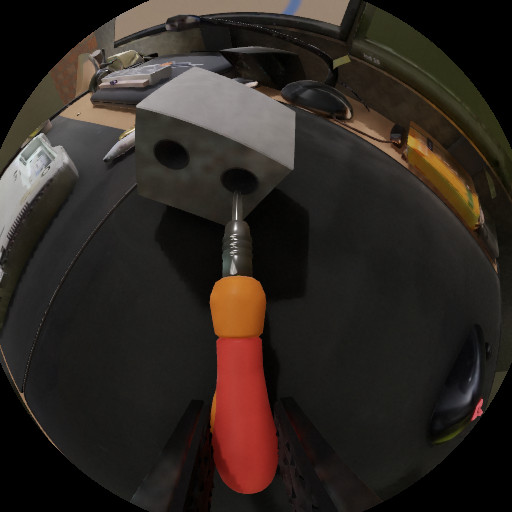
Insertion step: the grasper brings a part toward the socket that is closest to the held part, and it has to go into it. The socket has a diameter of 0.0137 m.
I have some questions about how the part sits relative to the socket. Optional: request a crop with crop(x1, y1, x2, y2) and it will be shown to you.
crop(140, 130, 290, 280)
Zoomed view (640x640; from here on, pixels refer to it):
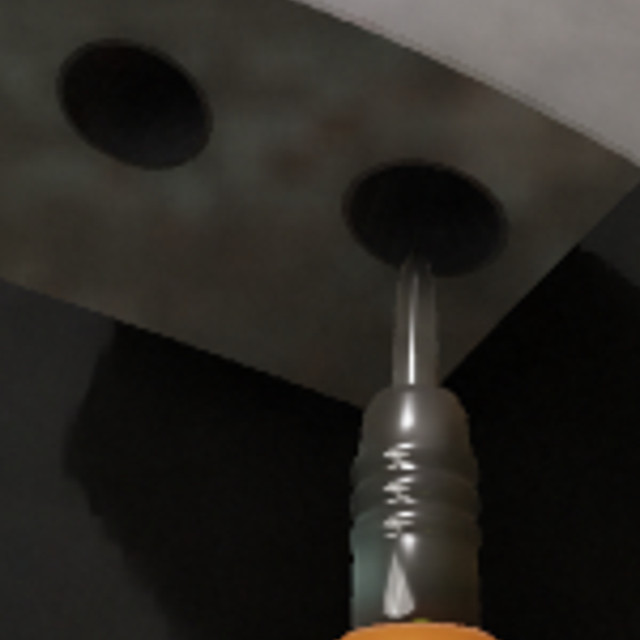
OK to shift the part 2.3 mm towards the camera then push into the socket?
Not yet. Swing the part's tail end 11° left, pivoting on its leading end. Then make that move, and guide it straight in.
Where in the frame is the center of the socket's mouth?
[424, 222]
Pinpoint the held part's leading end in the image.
[416, 251]
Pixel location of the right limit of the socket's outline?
[498, 243]
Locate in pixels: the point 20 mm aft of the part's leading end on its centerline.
[415, 450]
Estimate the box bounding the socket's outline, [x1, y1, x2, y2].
[348, 165, 501, 272]
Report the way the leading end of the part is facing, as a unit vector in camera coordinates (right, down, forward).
[-0.04, -0.94, 0.34]
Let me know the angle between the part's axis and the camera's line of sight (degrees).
50
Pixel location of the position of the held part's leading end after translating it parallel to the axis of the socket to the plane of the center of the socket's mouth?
[420, 238]
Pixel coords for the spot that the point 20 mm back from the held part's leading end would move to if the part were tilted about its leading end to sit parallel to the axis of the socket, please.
[364, 443]
